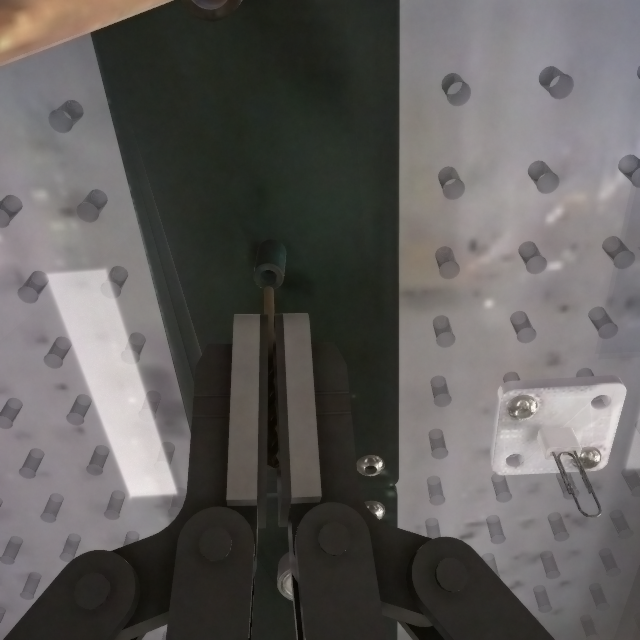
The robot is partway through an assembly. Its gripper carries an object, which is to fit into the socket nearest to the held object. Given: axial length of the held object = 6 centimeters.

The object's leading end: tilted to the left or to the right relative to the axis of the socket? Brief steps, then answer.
Leading end at [268, 289]
50 mm back along its center line: [272, 427]
If it were straight, that would be at [251, 426]
The difference has a component of 21.4 px to the right
At about 5.24 px/mm, that's 21.4 / 5.24 = 4.1 mm
Its back end leans asin(4.1 / 50) = 5° that way, so its leading end points to the left
So: Left

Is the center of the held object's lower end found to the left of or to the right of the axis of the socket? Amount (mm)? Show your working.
Leading end at [268, 289], socket at [268, 277]
Gap along the axis ≈ 3.5 mm
Pushed straight in, it lands at [269, 282]
Its miss has a component of 1.8 px to the right
Scale that way ≈ 3.86 px/mm
Offset = 1.8 / 3.86 = 0.5 mm
So: Right, 0.5 mm

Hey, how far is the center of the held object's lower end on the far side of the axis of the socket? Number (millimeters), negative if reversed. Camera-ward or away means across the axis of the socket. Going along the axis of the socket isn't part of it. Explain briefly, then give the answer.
Leading end at [268, 289], socket at [268, 277]
Gap along the axis ≈ 3.5 mm
Pushed straight in, it lands at [269, 282]
Its miss has a component of 5.0 px further from the camera
Scale that way ≈ 3.31 px/mm
Offset = 5.0 / 3.31 = 1.5 mm
So: 1.5
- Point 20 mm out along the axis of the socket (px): [262, 320]
